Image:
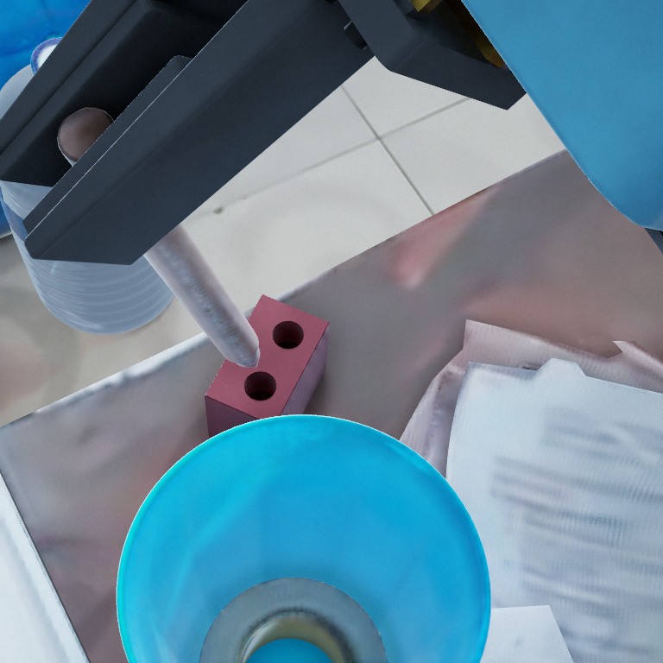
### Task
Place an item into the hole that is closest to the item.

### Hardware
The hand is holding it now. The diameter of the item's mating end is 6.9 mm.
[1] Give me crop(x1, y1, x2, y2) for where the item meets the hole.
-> crop(170, 260, 340, 430)
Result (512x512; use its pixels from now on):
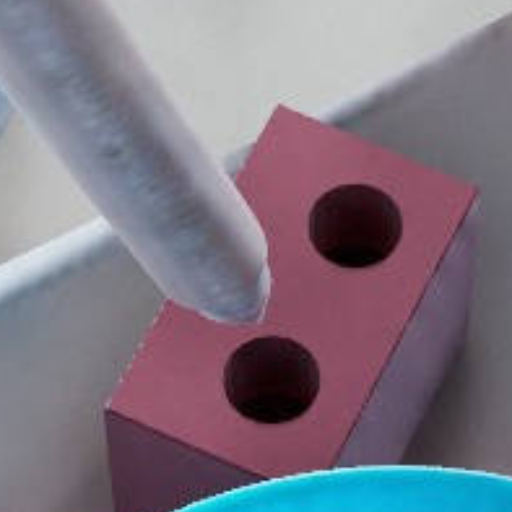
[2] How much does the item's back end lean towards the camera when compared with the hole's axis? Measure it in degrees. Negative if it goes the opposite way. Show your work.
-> Leading end at [257, 320]
50 mm back along its center line: [129, 145]
If it were straight, that would be at [248, 23]
The difference has a component of 107.3 px closer to the camera
At about 11.34 px/mm, that's 107.3 / 11.34 = 9.5 mm
Its back end leans asin(9.5 / 50) = 11° that way, so its leading end points farther from the camera
So: 11
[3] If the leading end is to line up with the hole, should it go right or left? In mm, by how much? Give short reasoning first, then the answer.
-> Leading end at [257, 320], hole at [271, 379]
Gap along the axis ≈ 8.9 mm
Pushed straight in, it lands at [258, 365]
Its miss has a component of 12.7 px left
Scale that way ≈ 11.15 px/mm
Offset = 12.7 / 11.15 = 1.1 mm
So: Right, 1.1 mm
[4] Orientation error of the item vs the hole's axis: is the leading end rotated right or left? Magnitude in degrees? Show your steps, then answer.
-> Leading end at [257, 320]
50 mm back along its center line: [129, 145]
If it were straight, that would be at [248, 23]
The difference has a component of 121.6 px left
At about 13.19 px/mm, that's 121.6 / 13.19 = 9.2 mm
Its back end leans asin(9.2 / 50) = 11° that way, so its leading end points right
So: Right, 11°
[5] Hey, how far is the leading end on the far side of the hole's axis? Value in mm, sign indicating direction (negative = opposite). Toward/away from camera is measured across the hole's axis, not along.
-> 1.5
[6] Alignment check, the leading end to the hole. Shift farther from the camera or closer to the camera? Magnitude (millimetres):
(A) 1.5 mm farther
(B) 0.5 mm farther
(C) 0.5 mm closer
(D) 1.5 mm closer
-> D
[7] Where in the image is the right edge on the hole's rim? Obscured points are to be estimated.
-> [320, 378]
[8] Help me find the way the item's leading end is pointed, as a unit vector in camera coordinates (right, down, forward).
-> [0.14, 0.29, 0.95]
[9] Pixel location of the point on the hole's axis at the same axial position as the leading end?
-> [270, 335]
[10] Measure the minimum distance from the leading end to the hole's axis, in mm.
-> 1.9 mm
